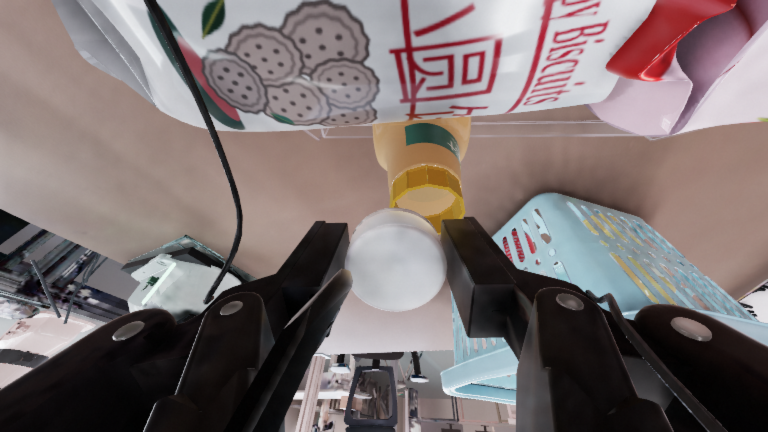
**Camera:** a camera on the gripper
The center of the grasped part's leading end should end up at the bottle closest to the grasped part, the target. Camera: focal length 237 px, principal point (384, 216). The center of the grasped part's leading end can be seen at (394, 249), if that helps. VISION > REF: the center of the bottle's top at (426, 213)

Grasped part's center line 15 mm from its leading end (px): (395, 268)
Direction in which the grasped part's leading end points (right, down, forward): [0.03, -0.35, 0.94]
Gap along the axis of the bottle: 13.3 mm
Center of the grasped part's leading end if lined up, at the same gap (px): (428, 237)
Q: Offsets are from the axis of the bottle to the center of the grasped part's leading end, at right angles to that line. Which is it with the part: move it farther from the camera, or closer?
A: Move it closer to the camera, 8.5 mm.
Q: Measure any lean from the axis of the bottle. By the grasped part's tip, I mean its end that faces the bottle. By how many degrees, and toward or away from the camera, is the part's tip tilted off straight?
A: 26 degrees, away from the camera.
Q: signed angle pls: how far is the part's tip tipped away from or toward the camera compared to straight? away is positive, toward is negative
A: +26°
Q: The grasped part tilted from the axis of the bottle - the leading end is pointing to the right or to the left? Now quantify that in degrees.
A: Left, 4 deg
